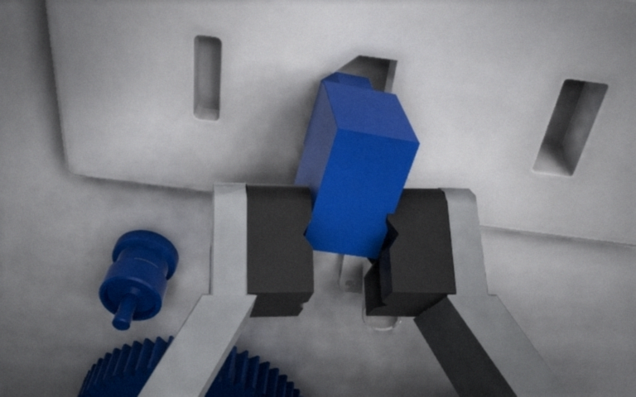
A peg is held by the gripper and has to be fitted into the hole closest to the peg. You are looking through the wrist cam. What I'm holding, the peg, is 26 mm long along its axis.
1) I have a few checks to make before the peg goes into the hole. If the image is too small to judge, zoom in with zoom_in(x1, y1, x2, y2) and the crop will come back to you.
zoom_in(220, 30, 450, 260)
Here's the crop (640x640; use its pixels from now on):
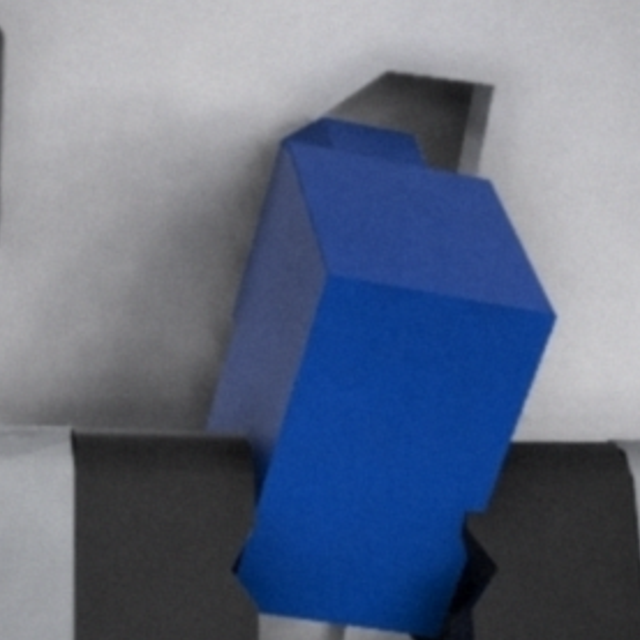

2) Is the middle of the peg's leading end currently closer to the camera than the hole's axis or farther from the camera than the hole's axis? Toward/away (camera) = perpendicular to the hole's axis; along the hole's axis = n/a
farther

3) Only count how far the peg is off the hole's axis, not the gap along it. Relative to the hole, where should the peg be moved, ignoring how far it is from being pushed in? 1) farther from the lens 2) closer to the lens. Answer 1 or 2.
2

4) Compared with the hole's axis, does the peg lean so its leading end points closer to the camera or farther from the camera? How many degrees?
5.0 deg farther

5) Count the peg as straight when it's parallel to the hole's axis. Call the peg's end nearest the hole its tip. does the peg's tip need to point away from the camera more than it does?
no

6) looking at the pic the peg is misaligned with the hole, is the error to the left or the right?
to the left

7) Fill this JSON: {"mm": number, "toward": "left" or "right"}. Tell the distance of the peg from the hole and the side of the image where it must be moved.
{"mm": 4.3, "toward": "right"}

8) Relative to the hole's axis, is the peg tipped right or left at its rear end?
right
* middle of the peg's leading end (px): (317, 240)
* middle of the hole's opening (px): (388, 207)
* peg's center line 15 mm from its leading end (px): (353, 359)
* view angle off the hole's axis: 30.5 deg
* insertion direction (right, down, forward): [0.07, -0.61, 0.79]
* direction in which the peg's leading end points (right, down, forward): [-0.12, -0.54, 0.83]
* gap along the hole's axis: 2.1 mm
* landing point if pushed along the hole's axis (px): (318, 223)
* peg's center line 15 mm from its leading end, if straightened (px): (304, 377)
